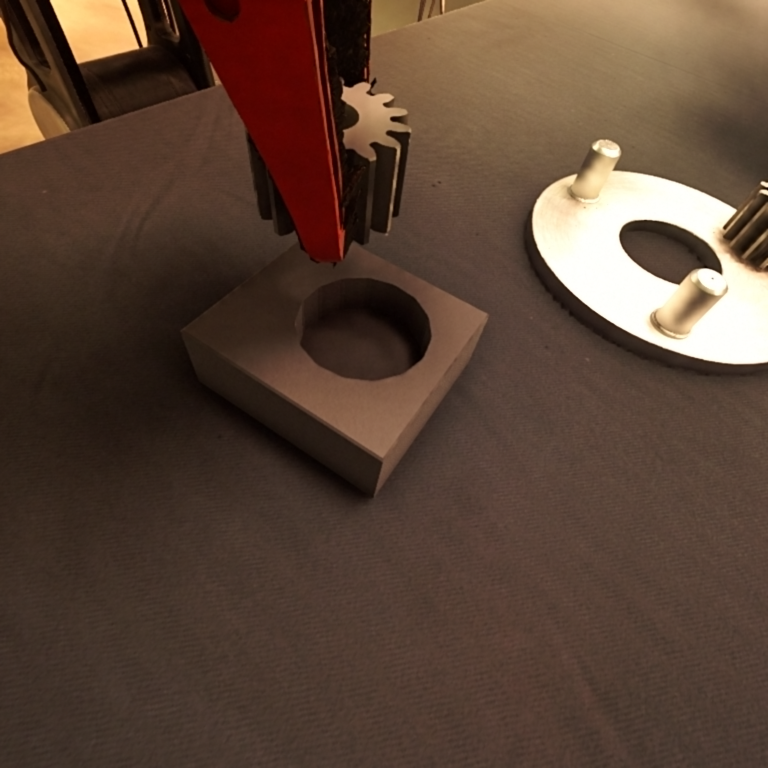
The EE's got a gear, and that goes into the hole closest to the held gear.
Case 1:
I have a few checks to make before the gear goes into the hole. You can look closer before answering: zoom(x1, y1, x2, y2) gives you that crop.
zoom(210, 100, 550, 440)
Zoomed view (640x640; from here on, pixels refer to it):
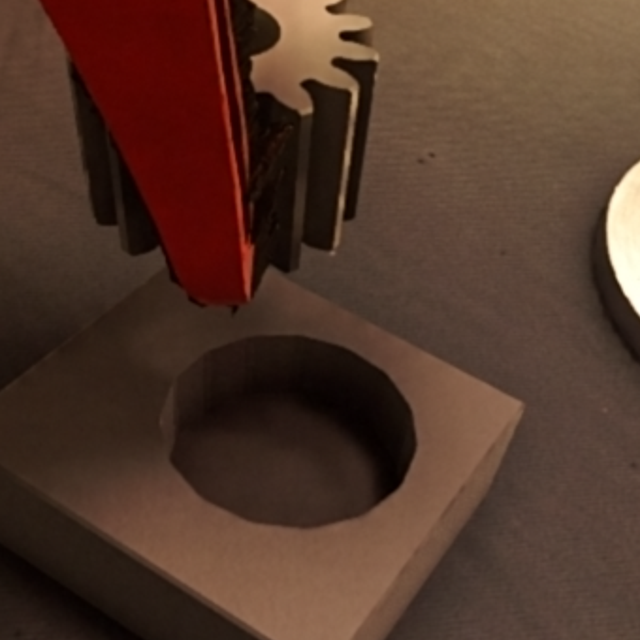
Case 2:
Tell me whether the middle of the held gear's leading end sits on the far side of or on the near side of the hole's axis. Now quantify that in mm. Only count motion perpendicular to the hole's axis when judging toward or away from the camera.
Far side, 23 mm
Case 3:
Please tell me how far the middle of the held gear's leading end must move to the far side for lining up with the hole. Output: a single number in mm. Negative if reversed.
-23
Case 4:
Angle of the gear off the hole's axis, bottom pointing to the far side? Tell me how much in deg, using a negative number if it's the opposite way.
2
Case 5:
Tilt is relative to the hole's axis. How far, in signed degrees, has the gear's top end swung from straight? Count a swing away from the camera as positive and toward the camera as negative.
-2°
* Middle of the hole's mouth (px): (290, 423)
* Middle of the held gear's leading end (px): (223, 192)
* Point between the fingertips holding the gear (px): (218, 172)
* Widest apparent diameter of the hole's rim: 257 px
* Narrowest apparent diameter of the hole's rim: 191 px
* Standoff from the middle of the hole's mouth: 27 mm
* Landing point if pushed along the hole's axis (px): (221, 323)
